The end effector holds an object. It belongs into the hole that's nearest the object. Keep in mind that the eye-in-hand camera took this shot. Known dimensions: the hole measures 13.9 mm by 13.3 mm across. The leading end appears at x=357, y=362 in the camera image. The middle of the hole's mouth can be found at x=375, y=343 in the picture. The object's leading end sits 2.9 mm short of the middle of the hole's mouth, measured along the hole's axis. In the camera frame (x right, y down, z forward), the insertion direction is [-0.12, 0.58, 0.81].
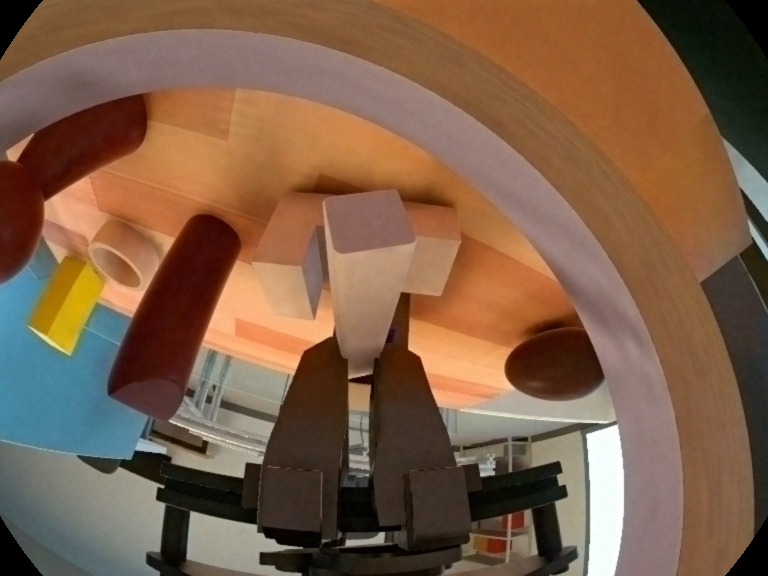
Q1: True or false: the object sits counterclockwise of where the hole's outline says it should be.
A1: True.
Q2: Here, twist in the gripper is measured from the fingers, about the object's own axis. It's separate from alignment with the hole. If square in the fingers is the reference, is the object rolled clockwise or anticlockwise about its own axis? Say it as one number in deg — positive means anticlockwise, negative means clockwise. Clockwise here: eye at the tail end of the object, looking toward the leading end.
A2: 14
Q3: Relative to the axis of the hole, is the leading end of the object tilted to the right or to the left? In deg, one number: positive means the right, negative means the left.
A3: 0
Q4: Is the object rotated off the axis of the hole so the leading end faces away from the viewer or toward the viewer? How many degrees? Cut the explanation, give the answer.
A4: 7 degrees away
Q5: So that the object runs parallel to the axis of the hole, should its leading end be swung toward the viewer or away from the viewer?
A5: Toward
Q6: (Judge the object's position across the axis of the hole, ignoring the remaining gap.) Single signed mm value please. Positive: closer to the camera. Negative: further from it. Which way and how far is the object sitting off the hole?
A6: 9
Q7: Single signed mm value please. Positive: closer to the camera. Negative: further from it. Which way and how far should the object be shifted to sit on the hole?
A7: -9
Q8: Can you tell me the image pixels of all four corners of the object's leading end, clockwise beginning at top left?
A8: x=337, y=350, x=369, y=344, x=376, y=373, x=344, y=380
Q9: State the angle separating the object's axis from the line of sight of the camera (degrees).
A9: 15
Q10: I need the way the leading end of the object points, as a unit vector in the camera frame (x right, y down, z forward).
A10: [-0.10, 0.48, 0.87]
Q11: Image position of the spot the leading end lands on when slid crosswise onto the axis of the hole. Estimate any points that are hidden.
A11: x=376, y=339
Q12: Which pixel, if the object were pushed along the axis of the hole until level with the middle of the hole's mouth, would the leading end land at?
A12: x=356, y=365
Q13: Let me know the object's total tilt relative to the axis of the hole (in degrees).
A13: 7
